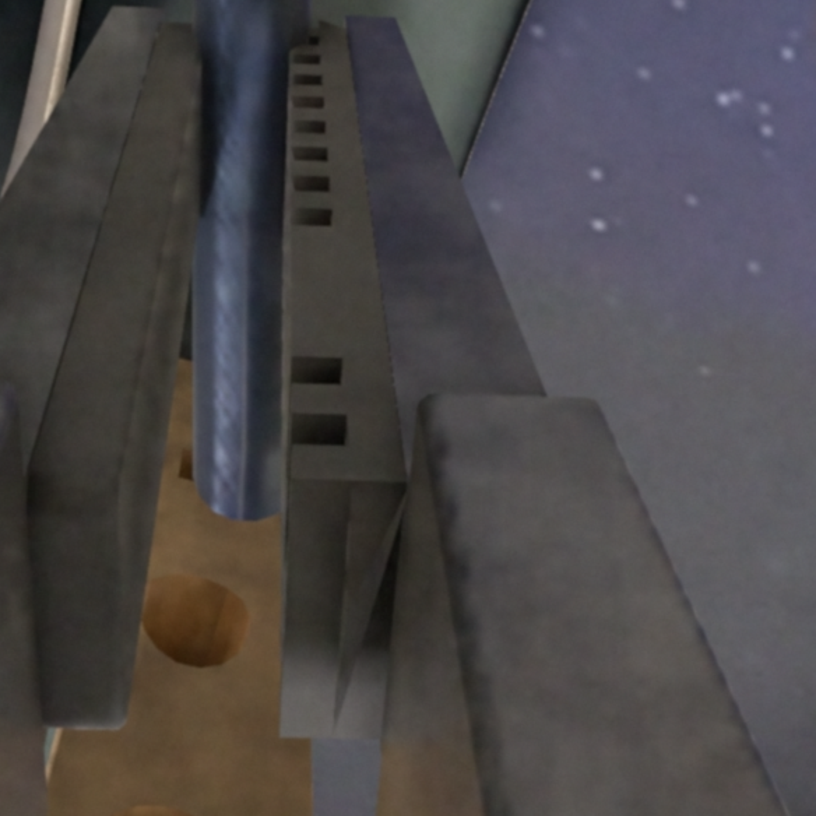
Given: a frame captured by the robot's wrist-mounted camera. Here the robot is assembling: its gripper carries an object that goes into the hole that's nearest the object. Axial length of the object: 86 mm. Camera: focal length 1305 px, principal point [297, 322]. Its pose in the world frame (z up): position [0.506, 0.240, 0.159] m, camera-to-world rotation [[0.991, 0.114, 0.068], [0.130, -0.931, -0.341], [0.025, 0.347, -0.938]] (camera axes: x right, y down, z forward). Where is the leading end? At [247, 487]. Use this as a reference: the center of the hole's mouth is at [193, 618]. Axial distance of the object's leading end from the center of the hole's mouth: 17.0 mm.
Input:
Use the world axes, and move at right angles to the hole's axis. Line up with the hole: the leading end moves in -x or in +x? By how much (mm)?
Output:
-x, 0.2 mm

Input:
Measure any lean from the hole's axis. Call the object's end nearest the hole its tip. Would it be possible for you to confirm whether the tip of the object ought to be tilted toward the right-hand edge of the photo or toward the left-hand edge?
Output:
It ought to be tilted toward the left-hand edge.

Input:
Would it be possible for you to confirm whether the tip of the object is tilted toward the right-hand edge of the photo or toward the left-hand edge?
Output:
It is tilted toward the right-hand edge.

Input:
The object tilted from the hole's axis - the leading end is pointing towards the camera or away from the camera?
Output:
away

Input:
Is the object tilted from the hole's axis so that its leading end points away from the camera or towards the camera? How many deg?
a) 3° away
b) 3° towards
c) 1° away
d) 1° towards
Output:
a

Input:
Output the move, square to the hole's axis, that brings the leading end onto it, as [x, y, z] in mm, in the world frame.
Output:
[-0.2, 0.0, -7.0]

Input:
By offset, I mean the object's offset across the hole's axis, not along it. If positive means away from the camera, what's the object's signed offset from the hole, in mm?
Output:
-7.0 mm

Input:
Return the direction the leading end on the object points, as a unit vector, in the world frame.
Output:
[0.10, -0.99, -0.03]

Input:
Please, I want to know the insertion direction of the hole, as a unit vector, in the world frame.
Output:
[-0.15, -0.99, 0.00]

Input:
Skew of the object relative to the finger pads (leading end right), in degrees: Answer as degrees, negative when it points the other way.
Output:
1
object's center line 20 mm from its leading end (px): [251, 240]
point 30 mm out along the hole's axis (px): [289, 303]
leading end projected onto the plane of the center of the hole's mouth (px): [192, 667]
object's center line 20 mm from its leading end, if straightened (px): [320, 247]
